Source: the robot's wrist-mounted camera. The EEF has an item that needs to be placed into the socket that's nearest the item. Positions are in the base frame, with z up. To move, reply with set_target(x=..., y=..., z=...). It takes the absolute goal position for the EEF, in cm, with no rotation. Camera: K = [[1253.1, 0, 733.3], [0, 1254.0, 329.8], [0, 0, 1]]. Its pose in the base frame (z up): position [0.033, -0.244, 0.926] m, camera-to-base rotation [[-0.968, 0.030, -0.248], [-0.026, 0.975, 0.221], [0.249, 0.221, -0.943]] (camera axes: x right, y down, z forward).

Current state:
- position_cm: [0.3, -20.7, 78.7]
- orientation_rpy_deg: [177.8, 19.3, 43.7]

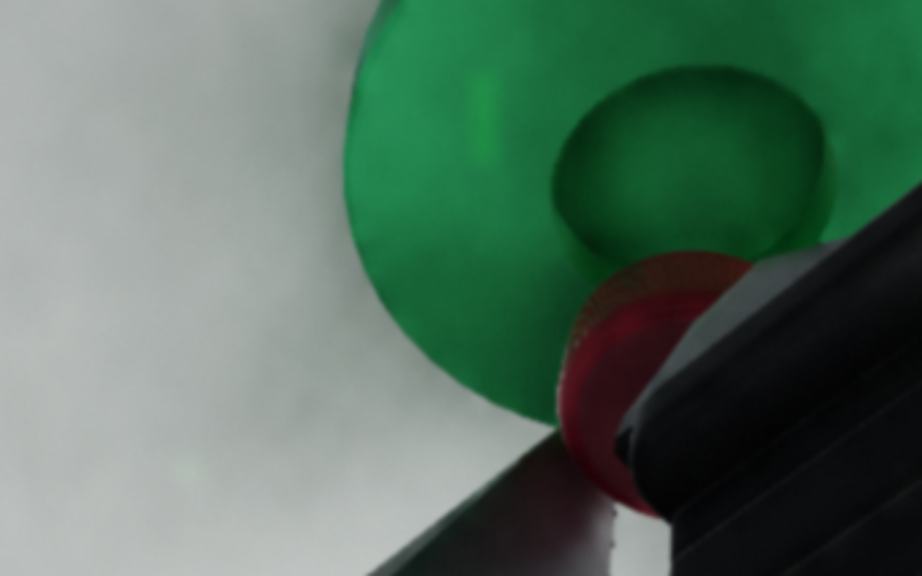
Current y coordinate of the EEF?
-20.7
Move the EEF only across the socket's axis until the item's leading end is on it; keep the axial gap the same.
set_target(x=0.4, y=-22.4, z=79.5)
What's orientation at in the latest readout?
[177.8, 19.3, 43.7]
